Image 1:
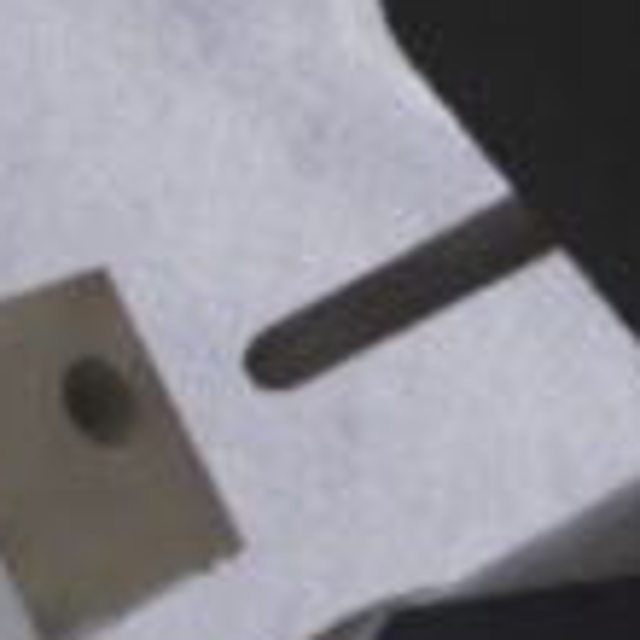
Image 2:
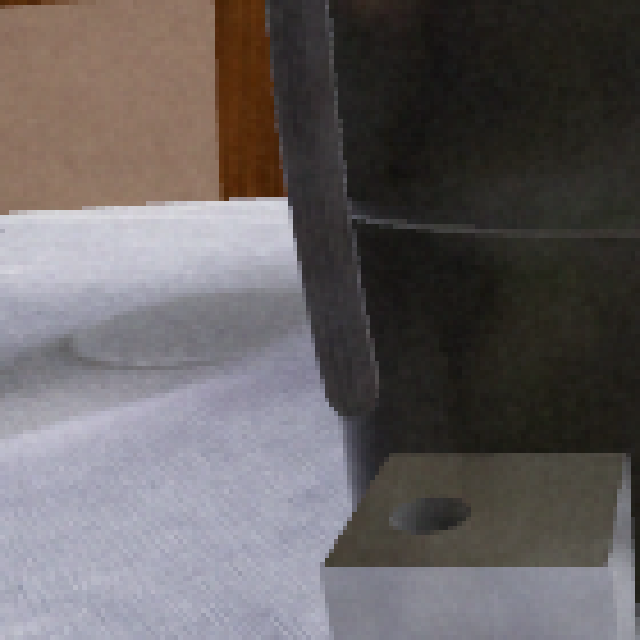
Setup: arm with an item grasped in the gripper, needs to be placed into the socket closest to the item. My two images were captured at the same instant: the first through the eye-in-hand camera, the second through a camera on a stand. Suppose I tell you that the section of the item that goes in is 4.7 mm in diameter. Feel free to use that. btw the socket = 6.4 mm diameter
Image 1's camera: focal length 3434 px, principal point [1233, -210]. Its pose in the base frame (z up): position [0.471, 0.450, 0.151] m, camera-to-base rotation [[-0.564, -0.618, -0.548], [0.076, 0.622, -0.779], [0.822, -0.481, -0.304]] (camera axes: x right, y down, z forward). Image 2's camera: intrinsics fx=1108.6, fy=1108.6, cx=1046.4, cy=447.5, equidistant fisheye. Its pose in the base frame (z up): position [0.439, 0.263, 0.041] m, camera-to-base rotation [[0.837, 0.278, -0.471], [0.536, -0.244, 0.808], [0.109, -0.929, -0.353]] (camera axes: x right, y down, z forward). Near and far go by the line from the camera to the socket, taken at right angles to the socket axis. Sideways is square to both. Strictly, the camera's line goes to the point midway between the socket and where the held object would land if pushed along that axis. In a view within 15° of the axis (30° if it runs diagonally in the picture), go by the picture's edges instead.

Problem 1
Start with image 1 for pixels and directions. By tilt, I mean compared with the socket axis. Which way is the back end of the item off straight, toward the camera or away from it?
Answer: Away from the camera, by 7°.

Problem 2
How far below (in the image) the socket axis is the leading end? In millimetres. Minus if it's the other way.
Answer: 3

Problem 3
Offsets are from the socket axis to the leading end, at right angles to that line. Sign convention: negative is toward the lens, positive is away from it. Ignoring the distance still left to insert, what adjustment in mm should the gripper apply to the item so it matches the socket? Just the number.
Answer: -6

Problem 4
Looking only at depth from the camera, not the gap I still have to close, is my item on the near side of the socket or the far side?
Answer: It's on the far side.
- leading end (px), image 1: [258, 370]
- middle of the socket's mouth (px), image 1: [101, 402]
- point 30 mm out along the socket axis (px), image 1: [454, 193]
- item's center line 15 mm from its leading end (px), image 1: [448, 268]
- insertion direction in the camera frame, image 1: [-0.82, 0.48, 0.30]
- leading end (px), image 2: [356, 410]
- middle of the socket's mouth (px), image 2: [430, 514]
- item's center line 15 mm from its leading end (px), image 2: [320, 214]
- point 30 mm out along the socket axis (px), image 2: [408, 105]
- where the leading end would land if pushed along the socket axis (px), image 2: [367, 499]
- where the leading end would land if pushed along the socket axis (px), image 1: [176, 417]

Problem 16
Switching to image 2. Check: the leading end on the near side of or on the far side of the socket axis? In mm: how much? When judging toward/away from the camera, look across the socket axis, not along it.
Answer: far side, 4 mm

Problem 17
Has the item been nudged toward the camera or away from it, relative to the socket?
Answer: Away from it
